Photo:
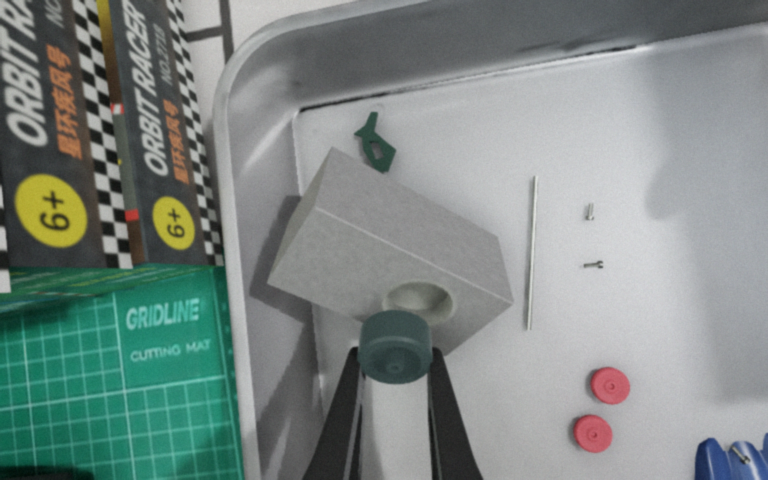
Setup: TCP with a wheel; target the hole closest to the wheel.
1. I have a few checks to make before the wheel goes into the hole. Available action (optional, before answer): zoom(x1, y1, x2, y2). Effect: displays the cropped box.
zoom(310, 210, 510, 410)
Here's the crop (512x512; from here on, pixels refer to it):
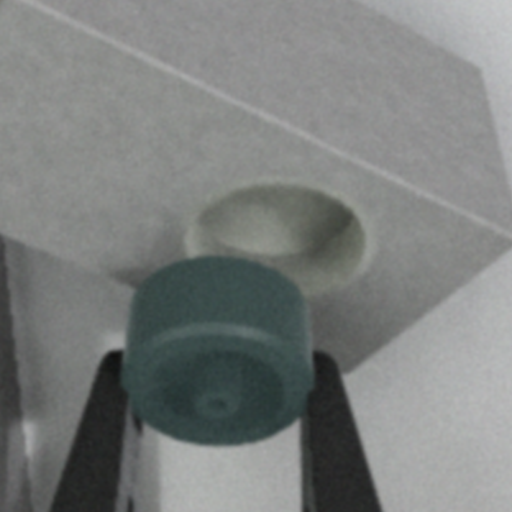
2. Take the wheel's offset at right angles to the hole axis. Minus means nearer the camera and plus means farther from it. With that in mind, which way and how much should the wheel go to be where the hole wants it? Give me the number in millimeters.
-1 mm
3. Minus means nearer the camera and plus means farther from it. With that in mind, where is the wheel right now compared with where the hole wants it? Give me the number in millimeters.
+1 mm
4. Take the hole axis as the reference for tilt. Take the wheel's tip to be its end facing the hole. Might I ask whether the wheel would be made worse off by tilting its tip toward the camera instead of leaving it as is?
No
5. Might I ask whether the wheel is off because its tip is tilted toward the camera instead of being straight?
No
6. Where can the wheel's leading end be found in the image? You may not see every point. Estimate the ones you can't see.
(218, 314)
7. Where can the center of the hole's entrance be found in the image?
(274, 244)
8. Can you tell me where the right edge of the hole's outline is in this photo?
(365, 246)
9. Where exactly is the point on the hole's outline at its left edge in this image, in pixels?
(184, 243)
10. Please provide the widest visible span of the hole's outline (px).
179 px
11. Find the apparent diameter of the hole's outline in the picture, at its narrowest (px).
116 px
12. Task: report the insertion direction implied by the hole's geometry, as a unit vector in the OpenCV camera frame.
[0.05, -0.65, 0.75]
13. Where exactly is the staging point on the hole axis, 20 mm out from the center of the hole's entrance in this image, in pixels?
(277, 388)
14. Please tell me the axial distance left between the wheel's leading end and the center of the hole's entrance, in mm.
9 mm
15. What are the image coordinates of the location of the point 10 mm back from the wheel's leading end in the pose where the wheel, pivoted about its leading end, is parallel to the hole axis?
(216, 389)
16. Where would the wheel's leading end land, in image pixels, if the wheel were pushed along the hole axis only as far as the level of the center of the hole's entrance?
(220, 251)
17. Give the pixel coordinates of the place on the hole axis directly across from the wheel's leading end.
(275, 308)
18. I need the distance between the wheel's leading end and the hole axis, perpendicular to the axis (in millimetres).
7 mm
